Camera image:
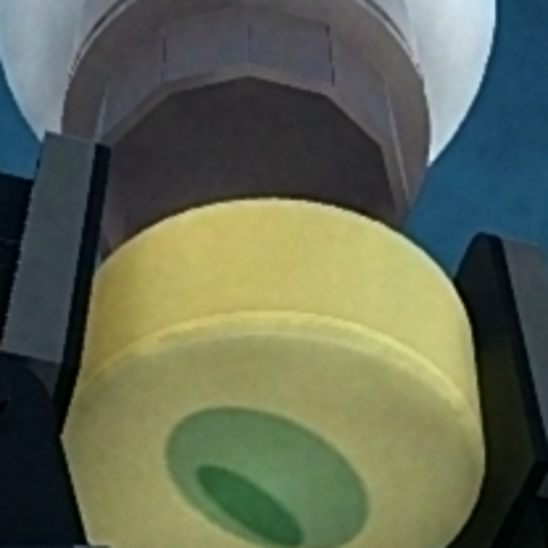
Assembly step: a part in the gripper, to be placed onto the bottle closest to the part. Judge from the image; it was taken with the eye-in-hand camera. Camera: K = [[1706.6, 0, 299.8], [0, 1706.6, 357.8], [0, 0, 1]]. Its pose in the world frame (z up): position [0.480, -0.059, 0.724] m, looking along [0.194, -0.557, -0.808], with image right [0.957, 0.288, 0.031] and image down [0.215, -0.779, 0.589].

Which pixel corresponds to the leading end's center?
(270, 349)

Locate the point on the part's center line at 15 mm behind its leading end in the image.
(269, 459)

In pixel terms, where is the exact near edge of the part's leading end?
(267, 191)

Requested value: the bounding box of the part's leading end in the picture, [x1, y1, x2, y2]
[69, 191, 470, 483]

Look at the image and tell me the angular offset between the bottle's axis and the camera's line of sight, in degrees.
31 degrees

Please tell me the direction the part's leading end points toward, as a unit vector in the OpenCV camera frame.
[0.00, -0.69, 0.72]

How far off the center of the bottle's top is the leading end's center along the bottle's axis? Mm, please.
16.7 mm

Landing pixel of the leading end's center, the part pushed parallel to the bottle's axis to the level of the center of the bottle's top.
(268, 258)

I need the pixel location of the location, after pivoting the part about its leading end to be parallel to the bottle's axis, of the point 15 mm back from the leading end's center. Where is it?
(273, 443)

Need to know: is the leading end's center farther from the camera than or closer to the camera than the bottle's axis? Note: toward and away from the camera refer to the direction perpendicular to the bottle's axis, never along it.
farther

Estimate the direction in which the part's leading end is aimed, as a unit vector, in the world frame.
[-0.01, 0.14, -0.99]

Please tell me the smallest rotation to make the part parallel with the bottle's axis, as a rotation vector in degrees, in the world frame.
[-8, -1, 0]

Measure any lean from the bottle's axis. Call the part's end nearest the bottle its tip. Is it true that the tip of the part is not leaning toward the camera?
No

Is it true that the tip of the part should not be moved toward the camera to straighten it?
Yes

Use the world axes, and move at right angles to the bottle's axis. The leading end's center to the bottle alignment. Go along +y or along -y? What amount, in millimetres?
+y, 5.2 mm

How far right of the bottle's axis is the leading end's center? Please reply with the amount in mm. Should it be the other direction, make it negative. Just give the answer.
2.2
